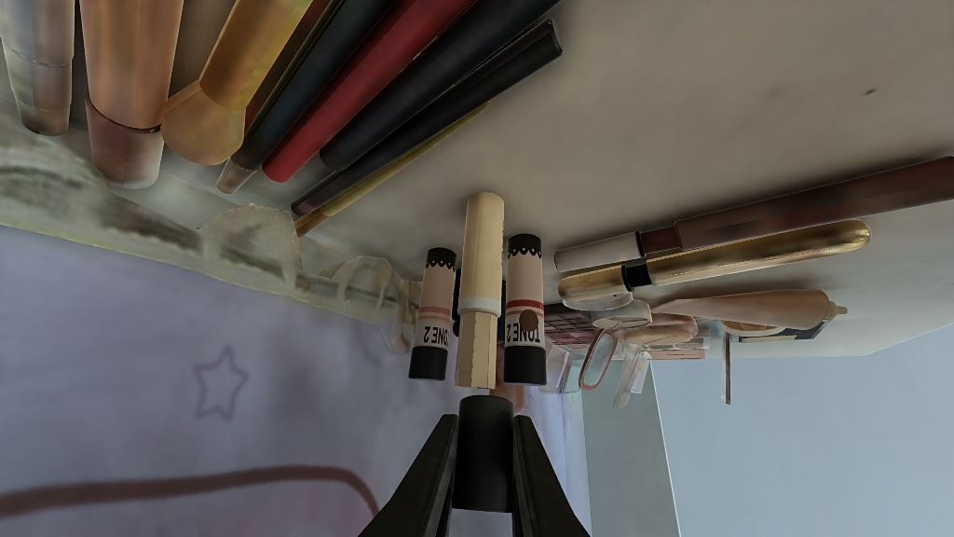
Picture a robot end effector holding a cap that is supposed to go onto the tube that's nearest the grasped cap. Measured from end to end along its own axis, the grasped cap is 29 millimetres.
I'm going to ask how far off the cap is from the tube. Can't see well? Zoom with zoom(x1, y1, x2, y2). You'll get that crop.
zoom(420, 360, 590, 530)
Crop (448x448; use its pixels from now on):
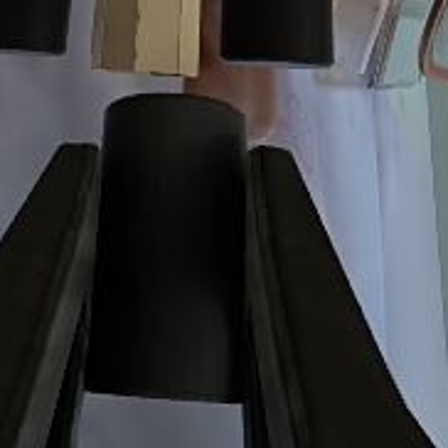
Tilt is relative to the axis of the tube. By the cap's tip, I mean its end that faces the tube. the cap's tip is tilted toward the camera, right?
no
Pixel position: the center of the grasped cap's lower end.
(175, 111)
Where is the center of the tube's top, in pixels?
(144, 73)
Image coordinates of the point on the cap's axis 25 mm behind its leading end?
(166, 351)
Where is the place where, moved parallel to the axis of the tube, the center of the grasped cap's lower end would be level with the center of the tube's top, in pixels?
(177, 75)
